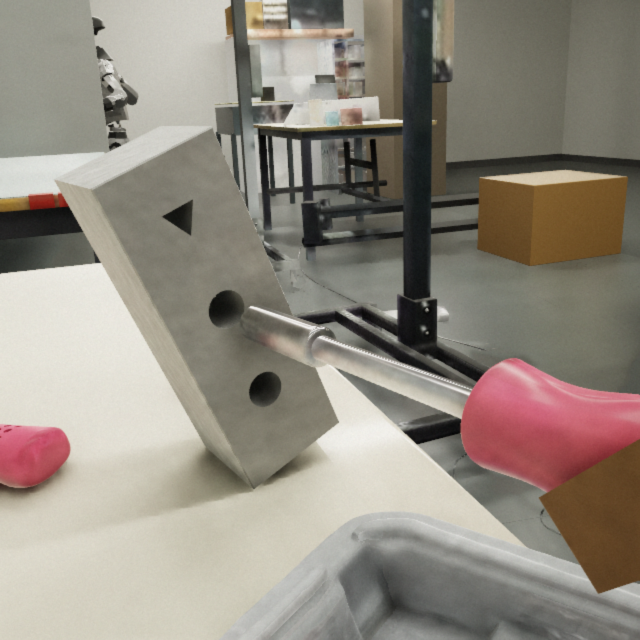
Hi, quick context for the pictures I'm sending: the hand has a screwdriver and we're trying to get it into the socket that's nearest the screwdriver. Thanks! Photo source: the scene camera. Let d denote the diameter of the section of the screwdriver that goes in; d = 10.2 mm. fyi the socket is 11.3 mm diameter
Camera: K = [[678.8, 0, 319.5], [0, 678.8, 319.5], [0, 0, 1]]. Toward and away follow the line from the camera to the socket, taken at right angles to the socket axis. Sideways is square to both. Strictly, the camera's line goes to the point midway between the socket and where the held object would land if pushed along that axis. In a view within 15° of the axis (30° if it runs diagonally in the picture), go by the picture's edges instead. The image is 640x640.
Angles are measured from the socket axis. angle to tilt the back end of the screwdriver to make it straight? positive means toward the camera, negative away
-1.9°

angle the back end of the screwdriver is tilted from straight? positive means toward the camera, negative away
+1.9°

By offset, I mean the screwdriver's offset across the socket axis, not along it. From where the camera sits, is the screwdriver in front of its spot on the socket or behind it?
behind

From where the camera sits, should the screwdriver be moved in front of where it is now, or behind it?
in front

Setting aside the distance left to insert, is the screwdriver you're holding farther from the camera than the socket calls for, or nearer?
Farther

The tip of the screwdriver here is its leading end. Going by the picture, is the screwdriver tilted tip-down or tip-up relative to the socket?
tip-down

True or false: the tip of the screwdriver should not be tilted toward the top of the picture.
False
